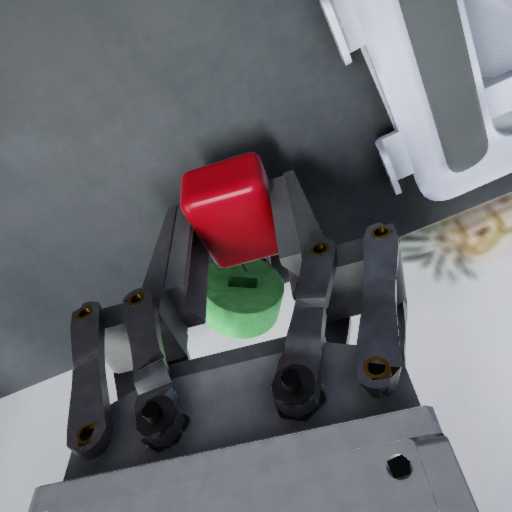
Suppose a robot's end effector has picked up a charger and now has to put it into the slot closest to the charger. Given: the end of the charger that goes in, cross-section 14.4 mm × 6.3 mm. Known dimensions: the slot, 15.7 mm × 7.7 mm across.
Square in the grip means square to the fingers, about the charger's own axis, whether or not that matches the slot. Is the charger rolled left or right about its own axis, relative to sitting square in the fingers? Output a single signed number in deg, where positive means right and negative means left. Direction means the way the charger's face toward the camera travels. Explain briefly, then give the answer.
Across its leading end, its midline runs from [244, 267] to [271, 261]
Square in the fingers, that would run from [245, 268] to [271, 260]
So it's rolled about 2° left
So: -2
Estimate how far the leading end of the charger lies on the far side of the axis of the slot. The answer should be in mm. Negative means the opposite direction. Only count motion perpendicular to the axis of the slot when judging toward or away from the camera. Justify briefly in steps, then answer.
Leading end at [257, 264], slot at [242, 282]
Gap along the axis ≈ 11.2 mm
Pushed straight in, it lands at [255, 279]
Its miss has a component of 4.3 px to the far side
Scale that way ≈ 1.31 px/mm
Offset = 4.3 / 1.31 = 3.3 mm
So: 3.3
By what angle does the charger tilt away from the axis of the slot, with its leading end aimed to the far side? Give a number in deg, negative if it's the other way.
15
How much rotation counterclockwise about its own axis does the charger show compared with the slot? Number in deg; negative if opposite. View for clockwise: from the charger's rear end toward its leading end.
3
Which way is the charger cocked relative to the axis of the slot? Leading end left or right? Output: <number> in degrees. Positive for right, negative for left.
22
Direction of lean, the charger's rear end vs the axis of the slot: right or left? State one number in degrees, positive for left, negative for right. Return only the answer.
22
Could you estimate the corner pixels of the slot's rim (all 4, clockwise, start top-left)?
[228, 276], [257, 278], [257, 288], [227, 286]
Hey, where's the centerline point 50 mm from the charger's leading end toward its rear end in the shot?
[224, 199]
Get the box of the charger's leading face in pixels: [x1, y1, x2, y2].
[244, 256, 271, 272]
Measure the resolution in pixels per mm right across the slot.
1.9
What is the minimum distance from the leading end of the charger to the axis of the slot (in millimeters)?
7.1 mm
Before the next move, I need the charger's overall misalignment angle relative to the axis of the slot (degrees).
27°
